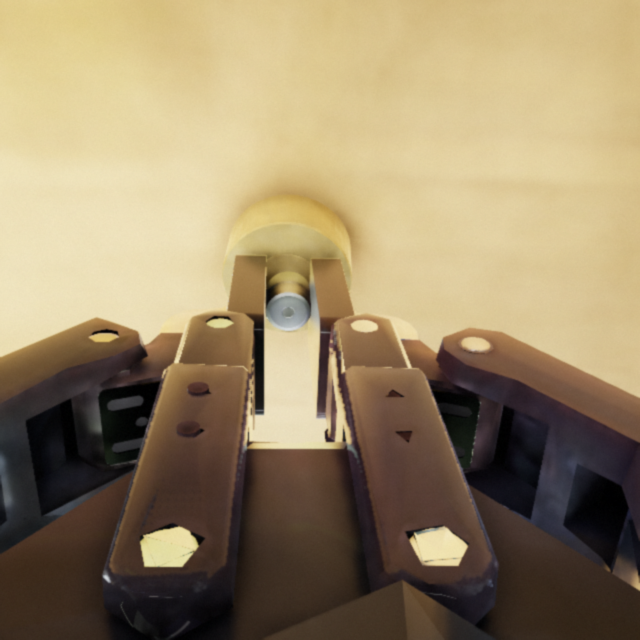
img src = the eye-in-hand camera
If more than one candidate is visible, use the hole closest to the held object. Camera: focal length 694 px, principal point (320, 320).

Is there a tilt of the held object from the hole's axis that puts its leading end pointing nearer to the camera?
no
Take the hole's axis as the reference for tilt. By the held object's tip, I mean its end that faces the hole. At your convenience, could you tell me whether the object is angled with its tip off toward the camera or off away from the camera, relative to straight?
Away
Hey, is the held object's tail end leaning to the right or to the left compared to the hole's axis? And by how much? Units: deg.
2 degrees right
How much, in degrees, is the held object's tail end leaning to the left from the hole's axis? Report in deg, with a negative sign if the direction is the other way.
-2
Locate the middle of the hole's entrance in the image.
(286, 281)
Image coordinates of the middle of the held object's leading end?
(288, 290)
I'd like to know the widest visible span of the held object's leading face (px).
45
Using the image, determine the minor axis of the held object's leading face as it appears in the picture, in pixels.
39
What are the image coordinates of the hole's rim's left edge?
(255, 278)
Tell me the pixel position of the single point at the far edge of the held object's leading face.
(286, 309)
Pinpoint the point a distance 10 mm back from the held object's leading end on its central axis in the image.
(288, 311)
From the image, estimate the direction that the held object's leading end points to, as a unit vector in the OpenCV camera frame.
[-0.04, -0.51, 0.86]
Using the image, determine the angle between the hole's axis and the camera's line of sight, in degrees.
33
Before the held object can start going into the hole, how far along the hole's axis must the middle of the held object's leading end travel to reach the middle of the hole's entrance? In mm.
4.2 mm
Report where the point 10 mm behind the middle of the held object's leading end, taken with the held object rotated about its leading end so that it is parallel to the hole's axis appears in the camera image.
(286, 314)
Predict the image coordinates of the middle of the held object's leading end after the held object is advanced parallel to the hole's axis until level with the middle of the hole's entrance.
(289, 281)
